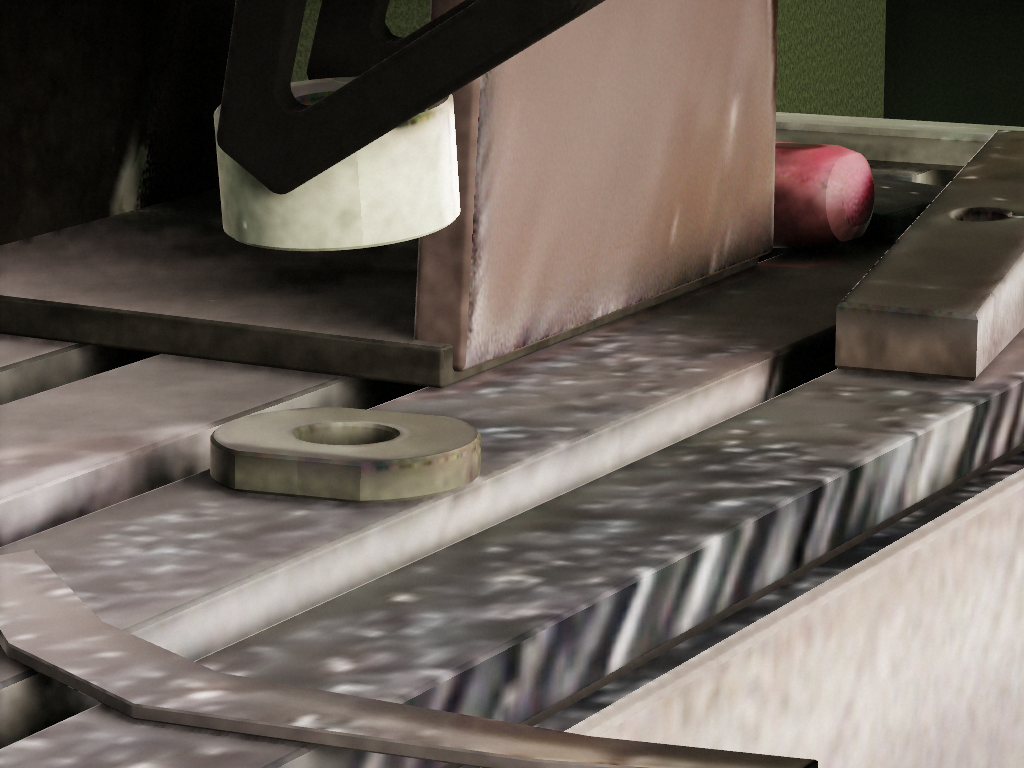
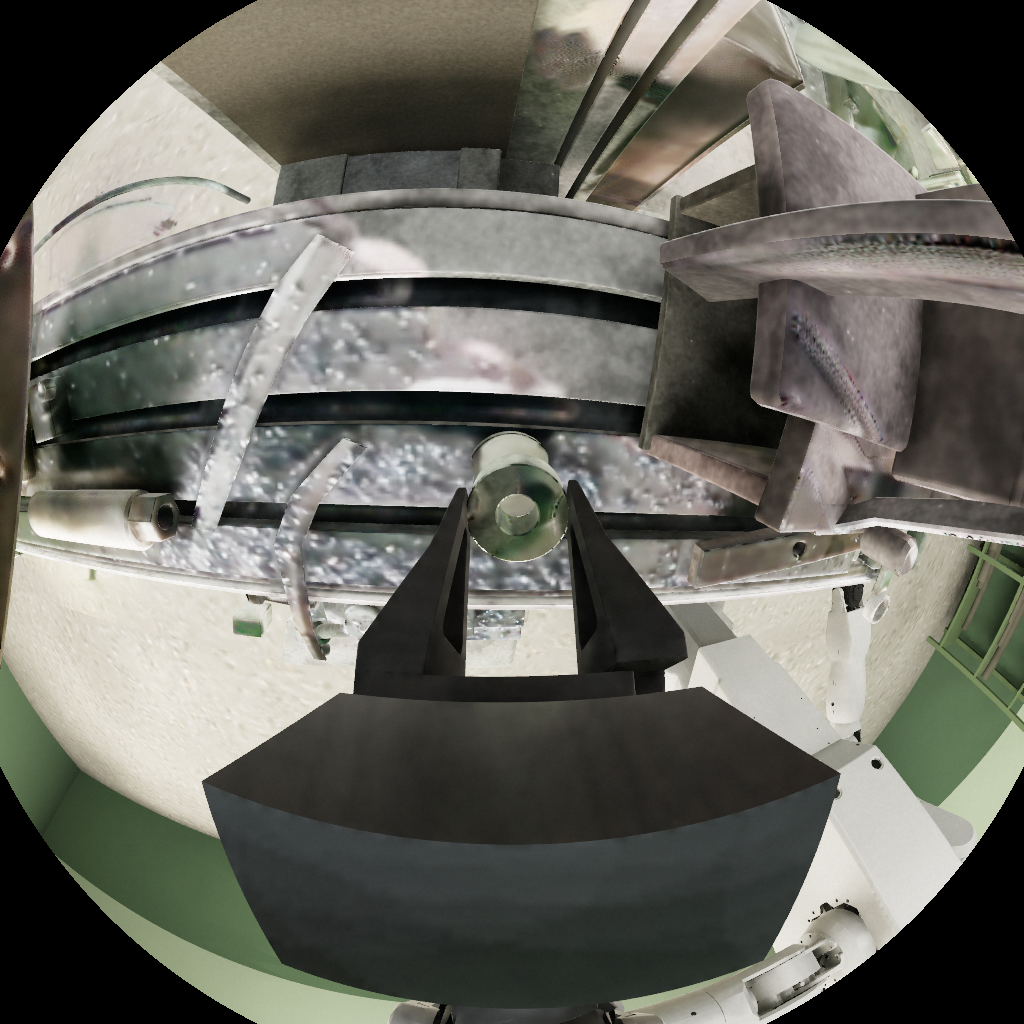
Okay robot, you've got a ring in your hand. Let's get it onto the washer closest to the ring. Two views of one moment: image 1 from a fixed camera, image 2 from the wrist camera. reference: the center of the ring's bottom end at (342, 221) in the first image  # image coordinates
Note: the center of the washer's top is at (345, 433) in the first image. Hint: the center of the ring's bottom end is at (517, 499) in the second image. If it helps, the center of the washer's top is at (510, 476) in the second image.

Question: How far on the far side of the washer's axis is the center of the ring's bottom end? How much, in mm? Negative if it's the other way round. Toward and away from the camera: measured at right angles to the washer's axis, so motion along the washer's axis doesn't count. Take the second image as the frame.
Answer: -0.5
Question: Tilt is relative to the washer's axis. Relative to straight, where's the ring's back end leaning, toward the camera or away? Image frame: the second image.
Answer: It's leaning toward the camera.
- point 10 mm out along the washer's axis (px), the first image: (345, 376)
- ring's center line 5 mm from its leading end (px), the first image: (339, 192)
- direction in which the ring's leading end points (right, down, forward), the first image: [0.06, 0.96, 0.28]
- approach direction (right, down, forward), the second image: [-0.09, -0.36, 0.93]
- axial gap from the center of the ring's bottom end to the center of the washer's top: 36.7 mm
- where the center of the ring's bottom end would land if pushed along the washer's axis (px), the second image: (510, 476)
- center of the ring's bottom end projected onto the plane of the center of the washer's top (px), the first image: (343, 433)
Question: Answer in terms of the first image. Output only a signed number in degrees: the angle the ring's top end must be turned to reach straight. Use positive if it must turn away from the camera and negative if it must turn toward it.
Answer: 5
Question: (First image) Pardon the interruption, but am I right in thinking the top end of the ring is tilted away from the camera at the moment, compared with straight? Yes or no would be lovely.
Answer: No
